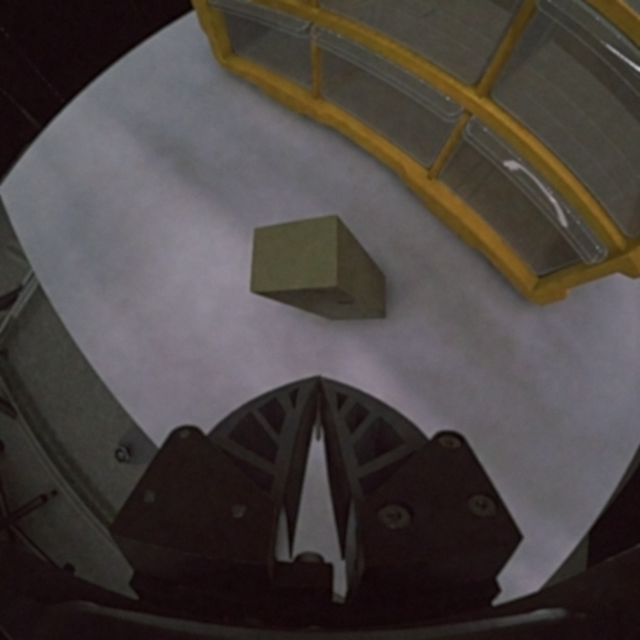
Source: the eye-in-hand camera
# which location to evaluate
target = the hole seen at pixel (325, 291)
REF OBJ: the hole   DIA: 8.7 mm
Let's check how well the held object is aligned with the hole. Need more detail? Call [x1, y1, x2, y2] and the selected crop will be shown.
[130, 240, 420, 530]
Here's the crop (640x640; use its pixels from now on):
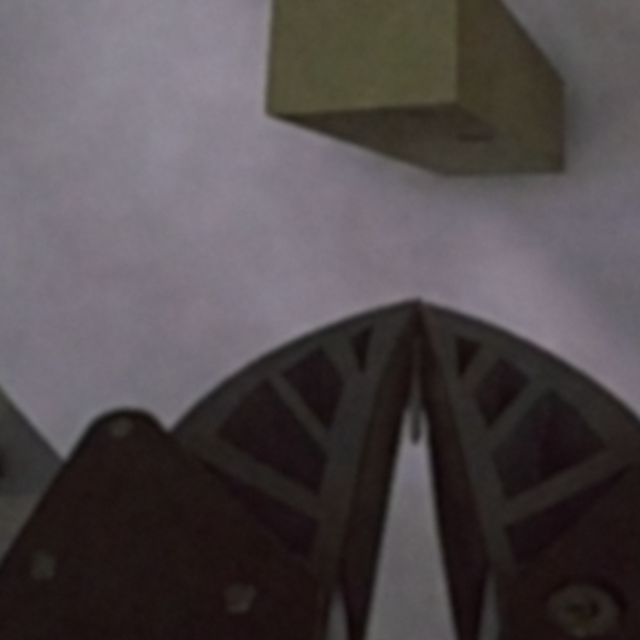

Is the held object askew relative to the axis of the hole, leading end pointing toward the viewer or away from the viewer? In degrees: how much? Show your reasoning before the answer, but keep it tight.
Leading end at (417, 305)
20 mm back along its center line: (415, 419)
If it were straight, that would be at (415, 419)
The difference has a component of 0.1 px toward the viewer
At about 1.22 px/mm, that's 0.1 / 1.22 = 0.1 mm
Its back end leans asin(0.1 / 20) = 0° that way
Final answer: 0 degrees

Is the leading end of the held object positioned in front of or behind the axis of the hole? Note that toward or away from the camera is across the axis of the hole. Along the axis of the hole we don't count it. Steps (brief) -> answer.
Leading end at (417, 305), hole at (431, 114)
Gap along the axis ≈ 35.5 mm
Pushed straight in, it lands at (421, 101)
Its miss has a component of 13.3 px toward the viewer
Scale that way ≈ 1.17 px/mm
Offset = 13.3 / 1.17 = 11.4 mm
Final answer: in front

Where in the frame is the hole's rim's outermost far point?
(431, 119)

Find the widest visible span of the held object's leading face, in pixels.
34

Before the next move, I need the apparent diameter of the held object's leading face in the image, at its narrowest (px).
2

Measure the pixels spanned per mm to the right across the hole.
5.2

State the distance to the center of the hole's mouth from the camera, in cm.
13.7 cm

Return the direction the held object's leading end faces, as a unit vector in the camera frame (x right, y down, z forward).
[0.02, -0.99, 0.12]
